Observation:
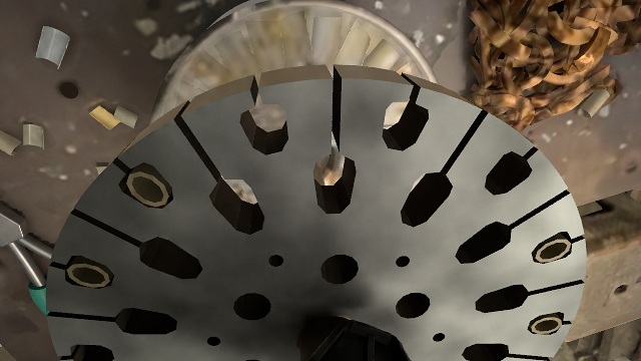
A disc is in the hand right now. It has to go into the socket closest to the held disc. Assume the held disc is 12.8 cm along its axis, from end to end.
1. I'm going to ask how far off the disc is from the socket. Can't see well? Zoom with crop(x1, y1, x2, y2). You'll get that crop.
crop(220, 80, 360, 220)
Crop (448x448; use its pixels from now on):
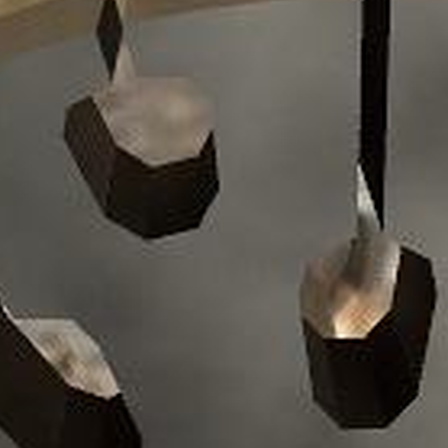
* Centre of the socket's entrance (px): (277, 254)
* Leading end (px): (280, 300)
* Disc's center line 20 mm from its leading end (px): (290, 371)
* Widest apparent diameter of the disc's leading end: 95 px
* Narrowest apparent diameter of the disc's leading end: 84 px
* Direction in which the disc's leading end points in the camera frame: [-0.09, -0.46, 0.88]
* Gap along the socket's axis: 3.3 mm
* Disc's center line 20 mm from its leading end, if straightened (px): (302, 368)
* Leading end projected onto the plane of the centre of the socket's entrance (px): (277, 290)
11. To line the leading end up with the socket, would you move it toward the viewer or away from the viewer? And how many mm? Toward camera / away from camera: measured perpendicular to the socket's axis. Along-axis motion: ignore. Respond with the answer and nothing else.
5.4 mm toward
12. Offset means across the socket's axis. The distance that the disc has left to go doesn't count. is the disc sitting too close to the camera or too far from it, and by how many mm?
too far from the camera, 5.4 mm
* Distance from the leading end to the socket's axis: 5.6 mm
